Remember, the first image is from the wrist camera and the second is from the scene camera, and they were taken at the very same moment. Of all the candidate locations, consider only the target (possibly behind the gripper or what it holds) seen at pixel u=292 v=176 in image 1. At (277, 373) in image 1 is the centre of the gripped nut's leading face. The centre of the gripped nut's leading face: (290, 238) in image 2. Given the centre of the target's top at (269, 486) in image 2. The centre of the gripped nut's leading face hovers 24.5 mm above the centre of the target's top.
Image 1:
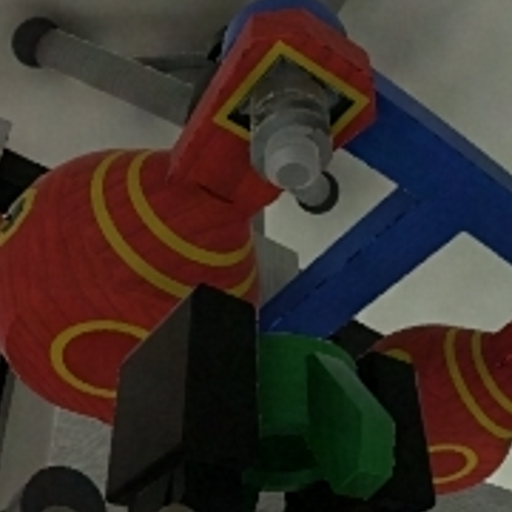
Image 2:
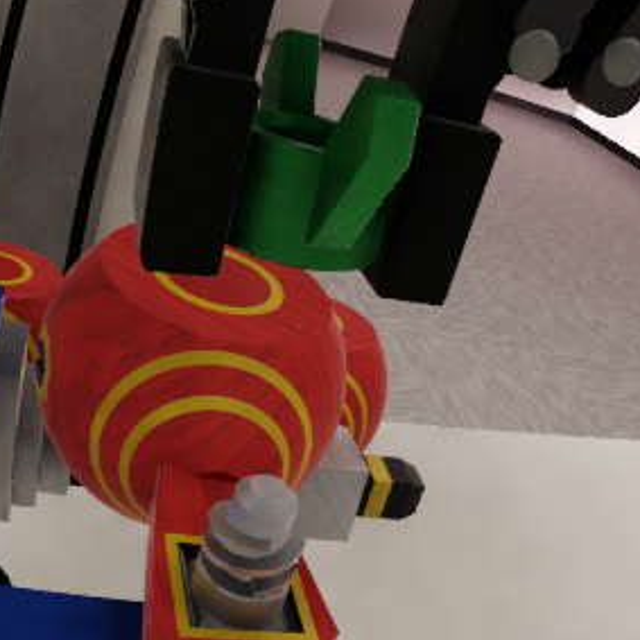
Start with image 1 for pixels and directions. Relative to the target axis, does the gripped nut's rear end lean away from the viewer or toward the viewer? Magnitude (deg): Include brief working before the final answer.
Leading end at (277, 373)
10 mm back along its center line: (279, 454)
If it were straight, that would be at (278, 451)
The difference has a component of 3.1 px away from the viewer
At about 4.36 px/mm, that's 3.1 / 4.36 = 0.7 mm
Its rear end leans asin(0.7 / 10) = 4° that way, so its leading end points toward the viewer
Answer: away, 4°
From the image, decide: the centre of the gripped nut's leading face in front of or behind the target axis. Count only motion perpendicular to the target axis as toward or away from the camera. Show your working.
Image 1: leading end at (277, 373), target at (292, 176)
Image 2: leading end at (290, 238), target at (269, 486)
Let g be the gap along the axis, d the offset away from image 1's camera, and s the offset to the right in image 1
s ≈ -2.6 mm
In image 1 it looks 21.8 mm out along the axis: 0.66 g + 0.75 d + 0.02 s = 21.8
In image 2 it looks -5.0 mm across the axis (right is positive): -0.85 d - 0.53 s = -5.0
Solving: g = 24.6 mm, d = 7.5 mm
Answer: behind
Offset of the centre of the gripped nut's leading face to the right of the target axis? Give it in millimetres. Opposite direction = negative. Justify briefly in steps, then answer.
Leading end at (277, 373), target at (292, 176)
Gap along the axis ≈ 24.5 mm
Pushed straight on, it lands at (274, 219)
Its miss has a component of 20.0 px to the left
Scale that way ≈ 7.7 px/mm
Offset = 20.0 / 7.7 = 2.6 mm
Answer: -2.6
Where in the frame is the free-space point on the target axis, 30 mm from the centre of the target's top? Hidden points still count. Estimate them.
(301, 376)
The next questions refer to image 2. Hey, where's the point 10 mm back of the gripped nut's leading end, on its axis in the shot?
(315, 141)
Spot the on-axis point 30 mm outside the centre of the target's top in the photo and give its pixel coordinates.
(348, 222)
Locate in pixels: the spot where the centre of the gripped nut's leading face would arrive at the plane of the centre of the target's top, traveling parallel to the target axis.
(235, 441)
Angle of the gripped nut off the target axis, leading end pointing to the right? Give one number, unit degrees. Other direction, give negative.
4
